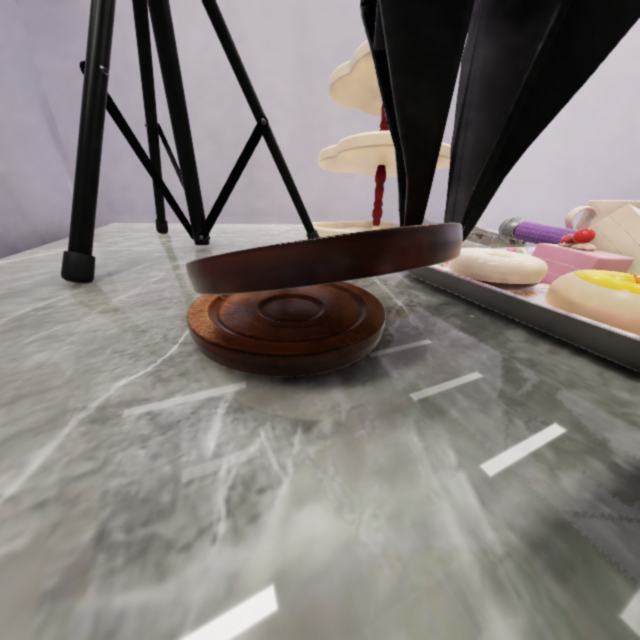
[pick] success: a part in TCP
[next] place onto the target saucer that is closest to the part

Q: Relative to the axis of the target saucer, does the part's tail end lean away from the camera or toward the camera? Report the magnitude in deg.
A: Away, 13°
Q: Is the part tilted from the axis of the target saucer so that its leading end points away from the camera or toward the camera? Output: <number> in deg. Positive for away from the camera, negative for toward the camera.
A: -13
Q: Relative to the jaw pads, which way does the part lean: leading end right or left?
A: Right
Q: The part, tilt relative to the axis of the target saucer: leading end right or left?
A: Right
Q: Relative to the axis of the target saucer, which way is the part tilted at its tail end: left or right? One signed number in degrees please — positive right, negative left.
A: -10
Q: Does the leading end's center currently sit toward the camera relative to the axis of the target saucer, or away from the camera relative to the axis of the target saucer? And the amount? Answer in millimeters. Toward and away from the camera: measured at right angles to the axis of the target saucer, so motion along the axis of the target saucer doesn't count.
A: Toward, 20.9 mm
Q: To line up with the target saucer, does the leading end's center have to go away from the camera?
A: Yes
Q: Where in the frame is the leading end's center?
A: (323, 271)
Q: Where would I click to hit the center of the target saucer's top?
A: (291, 300)
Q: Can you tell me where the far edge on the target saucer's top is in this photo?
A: (295, 274)
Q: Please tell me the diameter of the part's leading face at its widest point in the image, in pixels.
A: 268 px
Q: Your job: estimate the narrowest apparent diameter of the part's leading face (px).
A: 18 px
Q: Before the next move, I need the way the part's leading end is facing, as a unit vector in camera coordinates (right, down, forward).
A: [0.14, 0.96, 0.26]
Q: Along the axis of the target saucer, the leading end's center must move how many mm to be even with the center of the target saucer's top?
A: 24.5 mm
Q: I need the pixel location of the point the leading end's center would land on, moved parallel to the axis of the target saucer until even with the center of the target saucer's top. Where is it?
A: (321, 317)
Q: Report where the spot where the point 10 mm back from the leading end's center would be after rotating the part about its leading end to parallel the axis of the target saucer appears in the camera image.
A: (324, 250)
